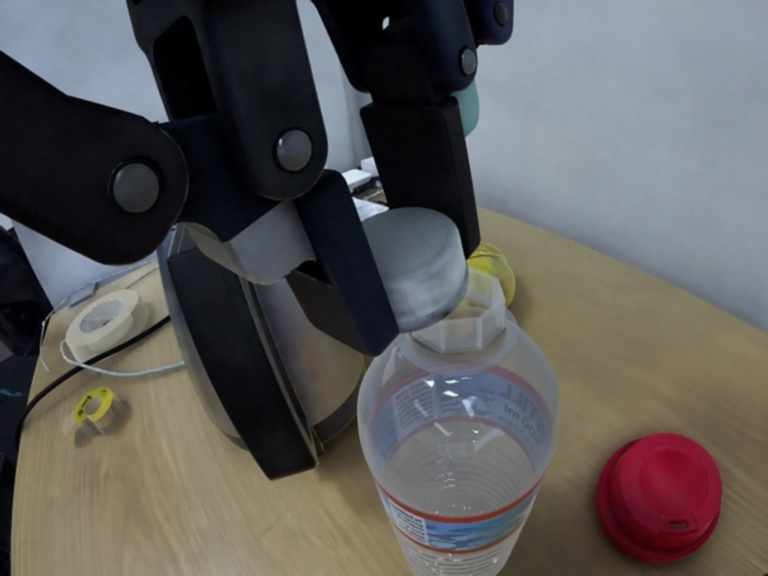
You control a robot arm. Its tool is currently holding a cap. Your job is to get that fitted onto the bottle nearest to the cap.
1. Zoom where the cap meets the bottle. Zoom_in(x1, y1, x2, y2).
zoom_in(270, 100, 580, 410)
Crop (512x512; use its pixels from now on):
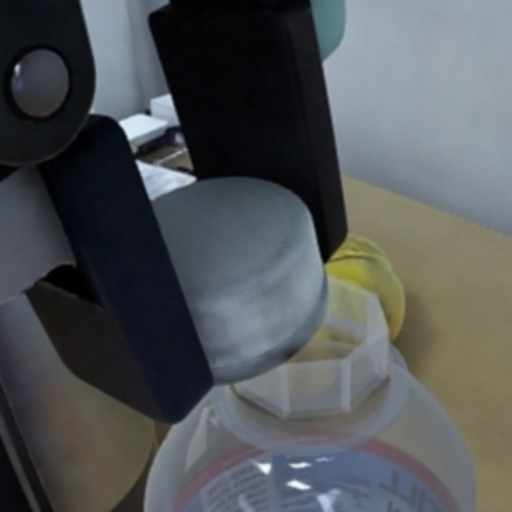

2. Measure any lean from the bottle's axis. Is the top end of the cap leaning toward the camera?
Yes

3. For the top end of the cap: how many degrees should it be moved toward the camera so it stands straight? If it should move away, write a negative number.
-8°

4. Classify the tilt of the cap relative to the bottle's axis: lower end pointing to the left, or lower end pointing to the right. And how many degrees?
Right, 6°

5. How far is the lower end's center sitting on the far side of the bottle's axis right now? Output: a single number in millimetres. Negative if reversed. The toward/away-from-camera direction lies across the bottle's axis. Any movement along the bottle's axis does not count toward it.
-1

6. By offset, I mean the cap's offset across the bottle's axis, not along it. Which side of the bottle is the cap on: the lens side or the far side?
the lens side

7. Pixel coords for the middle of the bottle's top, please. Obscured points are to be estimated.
(306, 318)

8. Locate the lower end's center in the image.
(223, 305)

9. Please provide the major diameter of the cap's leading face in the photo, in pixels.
211 px

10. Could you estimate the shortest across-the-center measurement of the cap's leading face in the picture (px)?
141 px

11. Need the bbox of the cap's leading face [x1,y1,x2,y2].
[123, 239, 329, 387]

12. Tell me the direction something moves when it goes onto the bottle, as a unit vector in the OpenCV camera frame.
[0.15, 0.82, 0.56]

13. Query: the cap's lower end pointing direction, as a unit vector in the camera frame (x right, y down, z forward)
[0.26, 0.71, 0.65]

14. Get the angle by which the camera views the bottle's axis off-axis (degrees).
54°

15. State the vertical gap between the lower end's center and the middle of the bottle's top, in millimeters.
4 mm

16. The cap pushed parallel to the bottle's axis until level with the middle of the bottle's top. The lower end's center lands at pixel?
(227, 331)

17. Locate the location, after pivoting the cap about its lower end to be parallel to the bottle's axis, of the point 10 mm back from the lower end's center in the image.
(214, 241)
